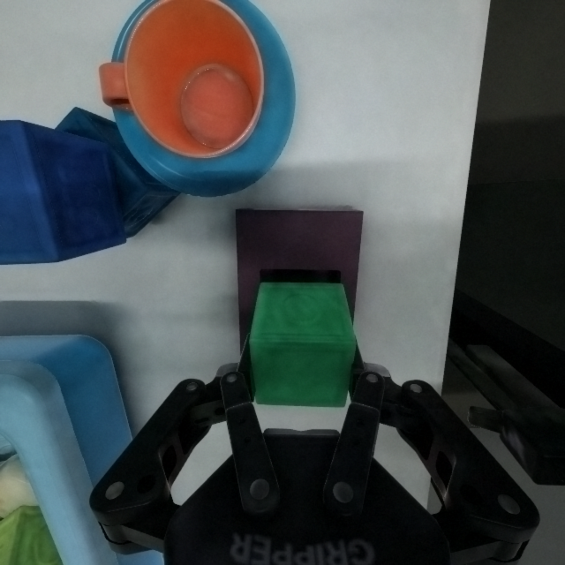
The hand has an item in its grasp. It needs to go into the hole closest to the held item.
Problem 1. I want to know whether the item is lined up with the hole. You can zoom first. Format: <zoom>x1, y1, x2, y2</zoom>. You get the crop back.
<zoom>260, 210, 430, 380</zoom>
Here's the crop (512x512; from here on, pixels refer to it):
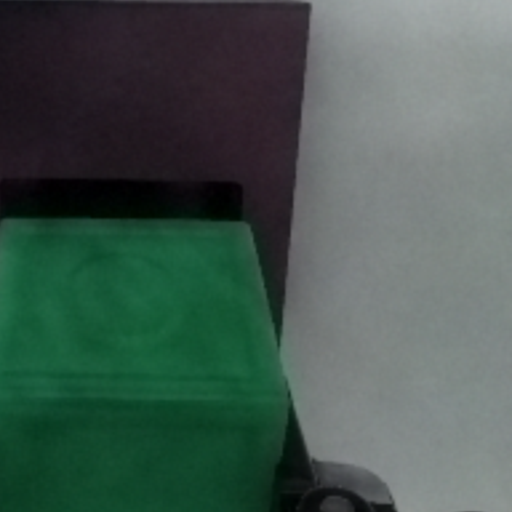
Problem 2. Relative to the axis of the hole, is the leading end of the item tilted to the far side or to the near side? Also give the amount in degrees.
near side, 17°
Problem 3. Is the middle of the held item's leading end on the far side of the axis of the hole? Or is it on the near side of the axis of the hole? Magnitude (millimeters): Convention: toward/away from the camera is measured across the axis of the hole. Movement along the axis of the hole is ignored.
far side, 0.5 mm
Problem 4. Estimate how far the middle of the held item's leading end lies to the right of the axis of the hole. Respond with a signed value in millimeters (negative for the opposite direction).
0.7
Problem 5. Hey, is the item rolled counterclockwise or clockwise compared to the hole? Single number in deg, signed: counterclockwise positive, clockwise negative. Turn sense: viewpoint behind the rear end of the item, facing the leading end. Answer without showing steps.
1
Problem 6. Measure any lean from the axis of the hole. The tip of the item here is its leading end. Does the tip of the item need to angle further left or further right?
Further left
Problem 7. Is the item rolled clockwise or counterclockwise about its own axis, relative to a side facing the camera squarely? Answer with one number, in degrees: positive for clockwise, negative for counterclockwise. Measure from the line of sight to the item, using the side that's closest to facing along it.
1
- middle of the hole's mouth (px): (117, 295)
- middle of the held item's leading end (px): (121, 313)
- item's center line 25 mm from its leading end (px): (121, 391)
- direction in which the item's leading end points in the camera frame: [0.05, -0.55, 0.83]
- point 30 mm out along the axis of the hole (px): (119, 348)
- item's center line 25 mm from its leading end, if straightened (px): (123, 362)
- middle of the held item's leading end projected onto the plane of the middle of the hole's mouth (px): (120, 297)
